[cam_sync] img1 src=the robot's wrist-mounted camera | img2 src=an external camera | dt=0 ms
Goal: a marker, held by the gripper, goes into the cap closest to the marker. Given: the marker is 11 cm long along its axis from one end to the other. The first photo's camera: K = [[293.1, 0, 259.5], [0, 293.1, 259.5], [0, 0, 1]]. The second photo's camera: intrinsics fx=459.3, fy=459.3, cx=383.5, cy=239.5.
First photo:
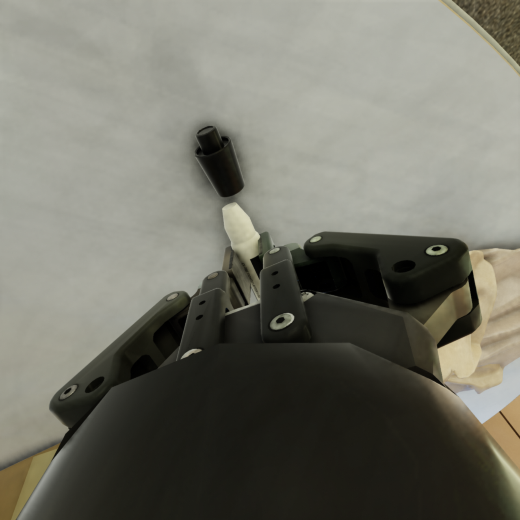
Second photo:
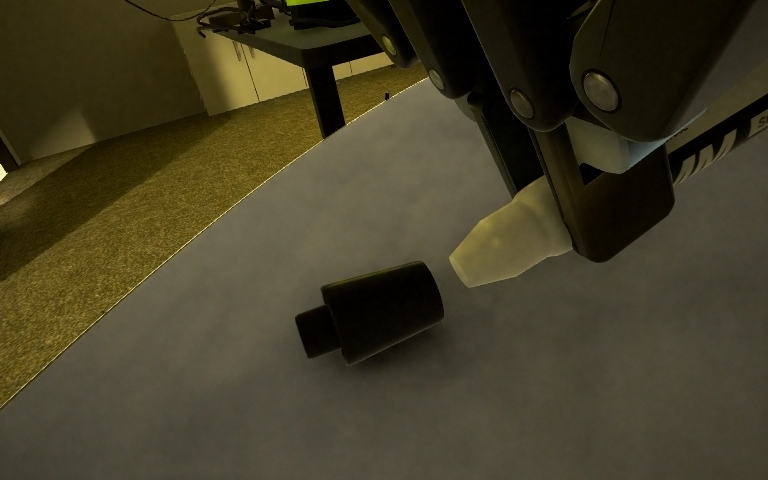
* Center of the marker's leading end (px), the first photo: x=229, y=206
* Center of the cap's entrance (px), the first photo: x=230, y=187
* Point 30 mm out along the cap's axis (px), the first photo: x=250, y=231
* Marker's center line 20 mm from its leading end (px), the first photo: x=244, y=238
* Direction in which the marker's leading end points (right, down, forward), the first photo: [-0.36, -0.80, -0.48]
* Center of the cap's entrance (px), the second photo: x=428, y=291
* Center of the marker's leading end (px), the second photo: x=459, y=271
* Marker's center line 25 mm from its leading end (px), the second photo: x=553, y=214
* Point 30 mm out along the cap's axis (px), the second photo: x=541, y=249
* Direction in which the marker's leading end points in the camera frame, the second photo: [-0.86, 0.51, -0.09]
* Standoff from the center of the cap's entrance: 6.4 mm
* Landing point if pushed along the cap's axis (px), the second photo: x=433, y=281
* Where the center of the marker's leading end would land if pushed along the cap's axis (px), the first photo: x=224, y=196
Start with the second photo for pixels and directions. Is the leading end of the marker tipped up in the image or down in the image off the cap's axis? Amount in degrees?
11° down
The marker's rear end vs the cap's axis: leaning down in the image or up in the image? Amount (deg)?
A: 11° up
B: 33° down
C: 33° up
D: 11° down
A
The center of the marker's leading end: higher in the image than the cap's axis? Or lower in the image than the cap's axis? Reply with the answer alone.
Higher
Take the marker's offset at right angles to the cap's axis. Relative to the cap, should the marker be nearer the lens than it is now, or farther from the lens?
Farther
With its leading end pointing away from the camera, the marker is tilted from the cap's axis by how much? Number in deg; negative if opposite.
+8
